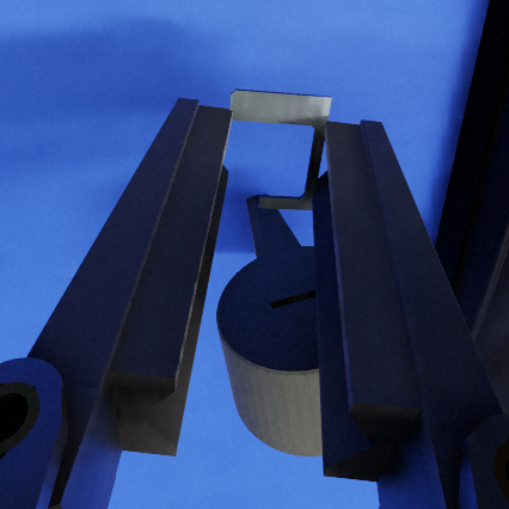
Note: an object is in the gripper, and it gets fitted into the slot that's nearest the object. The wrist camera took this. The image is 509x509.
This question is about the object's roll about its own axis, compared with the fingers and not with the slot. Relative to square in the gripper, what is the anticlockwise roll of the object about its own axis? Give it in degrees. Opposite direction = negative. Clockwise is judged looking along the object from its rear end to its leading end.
7

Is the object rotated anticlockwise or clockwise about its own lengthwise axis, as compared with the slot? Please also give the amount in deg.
Clockwise, 7°

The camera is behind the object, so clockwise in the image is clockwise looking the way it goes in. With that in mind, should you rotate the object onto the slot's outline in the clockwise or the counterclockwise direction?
Rotate it in the counterclockwise direction.

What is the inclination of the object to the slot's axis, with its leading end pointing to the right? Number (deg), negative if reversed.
-15

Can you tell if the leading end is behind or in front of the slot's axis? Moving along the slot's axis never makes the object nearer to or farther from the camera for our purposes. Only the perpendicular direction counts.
Behind

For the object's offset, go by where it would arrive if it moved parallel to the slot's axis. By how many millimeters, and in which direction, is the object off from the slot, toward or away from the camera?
1.6 mm away from the camera

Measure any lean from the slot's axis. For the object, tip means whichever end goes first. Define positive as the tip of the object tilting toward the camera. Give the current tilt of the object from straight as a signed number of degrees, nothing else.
-3

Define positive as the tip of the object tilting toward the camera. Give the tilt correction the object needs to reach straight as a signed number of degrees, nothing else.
3

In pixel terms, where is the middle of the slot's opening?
(298, 297)

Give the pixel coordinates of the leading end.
(285, 208)

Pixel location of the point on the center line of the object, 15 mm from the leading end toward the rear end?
(293, 152)

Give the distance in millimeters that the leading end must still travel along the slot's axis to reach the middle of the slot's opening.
25.1 mm

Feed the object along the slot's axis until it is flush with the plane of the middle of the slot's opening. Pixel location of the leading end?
(298, 293)

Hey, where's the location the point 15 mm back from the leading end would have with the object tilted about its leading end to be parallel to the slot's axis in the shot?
(276, 151)

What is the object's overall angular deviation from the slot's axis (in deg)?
15°
